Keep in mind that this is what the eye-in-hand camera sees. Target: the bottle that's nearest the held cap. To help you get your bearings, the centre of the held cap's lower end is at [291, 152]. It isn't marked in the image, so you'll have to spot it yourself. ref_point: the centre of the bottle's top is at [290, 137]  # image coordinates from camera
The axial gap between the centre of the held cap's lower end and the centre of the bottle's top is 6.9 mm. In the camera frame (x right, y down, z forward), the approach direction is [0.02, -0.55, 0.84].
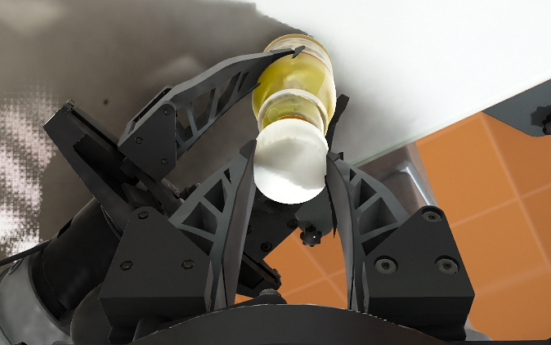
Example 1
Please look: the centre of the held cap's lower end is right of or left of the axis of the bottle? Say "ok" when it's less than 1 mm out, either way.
ok
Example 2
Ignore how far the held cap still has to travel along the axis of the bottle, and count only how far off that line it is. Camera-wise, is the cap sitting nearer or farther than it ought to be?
farther
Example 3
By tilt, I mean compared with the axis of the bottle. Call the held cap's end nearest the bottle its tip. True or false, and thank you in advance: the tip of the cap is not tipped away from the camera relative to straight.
False
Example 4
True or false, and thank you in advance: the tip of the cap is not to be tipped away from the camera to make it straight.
True
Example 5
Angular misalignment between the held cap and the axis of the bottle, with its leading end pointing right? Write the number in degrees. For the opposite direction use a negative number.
-1
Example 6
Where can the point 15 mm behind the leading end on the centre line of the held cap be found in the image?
[290, 170]
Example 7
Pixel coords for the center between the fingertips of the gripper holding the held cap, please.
[290, 148]
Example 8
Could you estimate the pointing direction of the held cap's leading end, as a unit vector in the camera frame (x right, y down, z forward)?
[0.00, -0.50, 0.86]
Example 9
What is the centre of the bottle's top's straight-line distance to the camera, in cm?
20.7 cm
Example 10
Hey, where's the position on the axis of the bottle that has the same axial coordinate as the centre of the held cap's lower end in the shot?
[290, 145]
